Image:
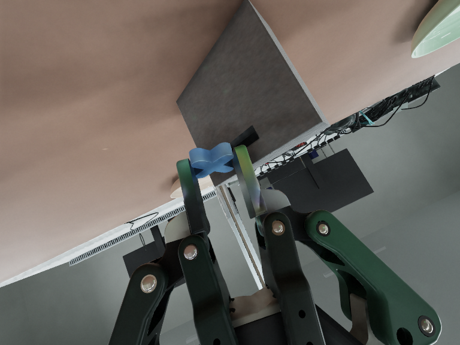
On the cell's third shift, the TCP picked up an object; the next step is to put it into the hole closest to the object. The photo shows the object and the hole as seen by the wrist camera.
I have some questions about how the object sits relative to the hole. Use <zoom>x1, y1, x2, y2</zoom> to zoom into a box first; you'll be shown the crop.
<zoom>170, 120, 280, 230</zoom>
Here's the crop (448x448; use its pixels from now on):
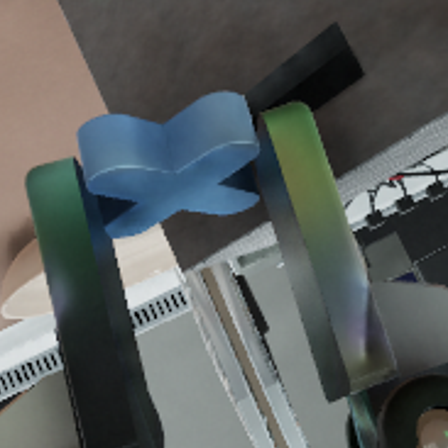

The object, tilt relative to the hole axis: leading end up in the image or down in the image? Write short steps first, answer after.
Leading end at [245, 184]
30 mm back along its center line: [84, 156]
If it were straight, that would be at [98, 214]
The difference has a component of 58.3 px up in the image
At about 7.98 px/mm, that's 58.3 / 7.98 = 7.3 mm
Its tail end leans asin(7.3 / 30) = 14° that way, so its leading end points down in the image
=> down

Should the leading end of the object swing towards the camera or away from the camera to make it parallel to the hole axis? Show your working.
If it were straight, the object would be seen about 38° from end-on
It's seen about 43° from end-on
Its tail end leans 43 - 38 = 5° away from the camera, so its leading end points towards the camera
=> away

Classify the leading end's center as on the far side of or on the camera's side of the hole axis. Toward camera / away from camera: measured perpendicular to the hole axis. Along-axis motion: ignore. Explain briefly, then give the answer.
Leading end at [245, 184], hole at [282, 99]
Gap along the axis ≈ 9.5 mm
Pushed straight in, it lands at [279, 178]
Its miss has a component of 11.0 px away from the camera
Scale that way ≈ 4.9 px/mm
Offset = 11.0 / 4.9 = 2.2 mm
=> far side

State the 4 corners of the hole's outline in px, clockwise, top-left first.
[212, 119], [336, 20], [365, 75], [235, 167]

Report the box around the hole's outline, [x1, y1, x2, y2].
[212, 20, 365, 167]

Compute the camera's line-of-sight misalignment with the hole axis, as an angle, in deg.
34 degrees

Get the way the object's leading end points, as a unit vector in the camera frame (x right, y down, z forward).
[0.68, 0.09, 0.73]
